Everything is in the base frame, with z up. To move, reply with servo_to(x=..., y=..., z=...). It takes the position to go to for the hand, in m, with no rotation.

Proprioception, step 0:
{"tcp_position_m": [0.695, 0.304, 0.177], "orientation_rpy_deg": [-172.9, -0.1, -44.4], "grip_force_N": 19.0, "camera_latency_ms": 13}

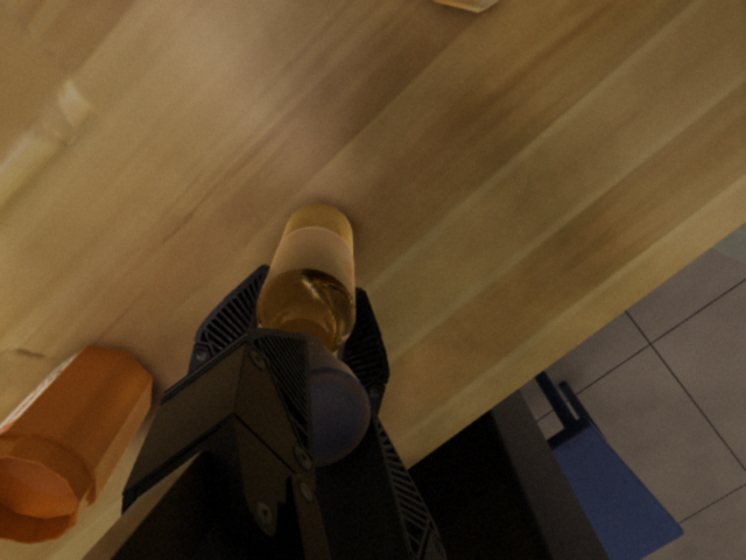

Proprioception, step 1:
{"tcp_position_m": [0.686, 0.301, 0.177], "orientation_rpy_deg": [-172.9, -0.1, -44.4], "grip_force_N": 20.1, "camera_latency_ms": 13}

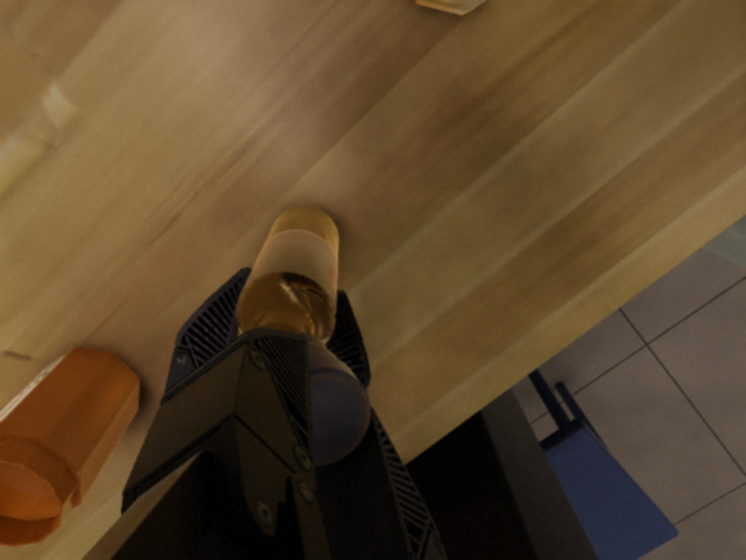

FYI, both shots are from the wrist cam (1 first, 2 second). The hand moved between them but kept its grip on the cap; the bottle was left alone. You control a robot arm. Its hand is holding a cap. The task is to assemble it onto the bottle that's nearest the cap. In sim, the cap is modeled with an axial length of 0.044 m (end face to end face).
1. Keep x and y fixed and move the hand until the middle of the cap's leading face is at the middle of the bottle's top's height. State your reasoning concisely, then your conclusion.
Now at [0.686, 0.301, 0.177]
Move by [0.000, 0.000, -0.010]
x: 0.686 + 0.000 = 0.686
y: 0.301 + 0.000 = 0.301
z: 0.177 - 0.010 = 0.167
Final answer: servo_to(x=0.686, y=0.301, z=0.167)

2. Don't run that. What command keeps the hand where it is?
servo_to(x=0.686, y=0.301, z=0.177)

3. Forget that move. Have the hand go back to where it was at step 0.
servo_to(x=0.695, y=0.304, z=0.177)
